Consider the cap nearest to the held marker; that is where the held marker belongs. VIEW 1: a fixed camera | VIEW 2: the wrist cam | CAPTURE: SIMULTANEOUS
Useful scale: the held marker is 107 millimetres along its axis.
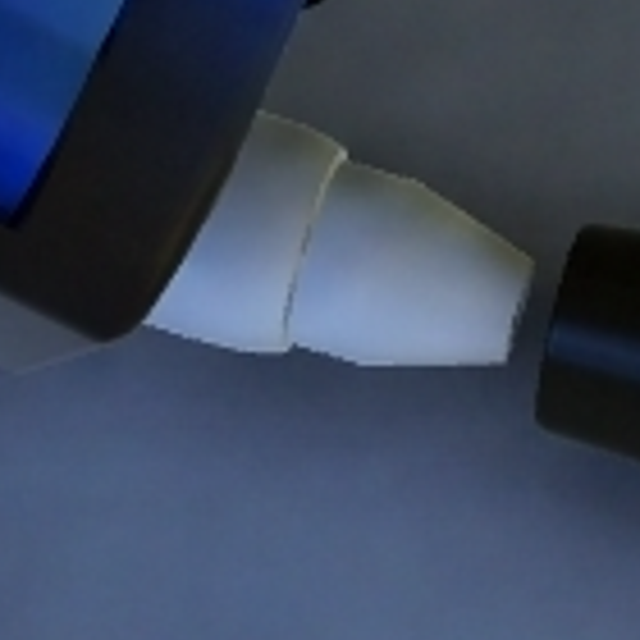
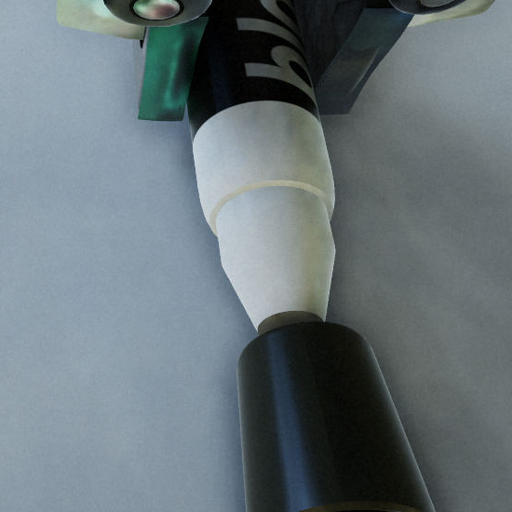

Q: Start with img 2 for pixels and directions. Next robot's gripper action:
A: Tilt the held marker's tail end 4° further from the camera, pivoting on its leading end. Move the held marker 0.7 mm to the right and 2.3 mm further from the camera. Then push it straight in.
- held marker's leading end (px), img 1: (519, 311)
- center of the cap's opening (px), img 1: (562, 325)
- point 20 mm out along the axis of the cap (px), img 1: (307, 266)
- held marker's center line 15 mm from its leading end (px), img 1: (328, 254)
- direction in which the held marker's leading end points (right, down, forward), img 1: [0.95, 0.28, -0.14]
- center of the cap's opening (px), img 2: (303, 359)
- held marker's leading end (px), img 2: (290, 327)
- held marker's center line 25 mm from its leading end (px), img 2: (260, 163)
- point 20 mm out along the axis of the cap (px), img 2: (274, 228)
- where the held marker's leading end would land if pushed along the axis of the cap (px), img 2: (295, 349)
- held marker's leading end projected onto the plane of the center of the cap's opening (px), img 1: (559, 321)
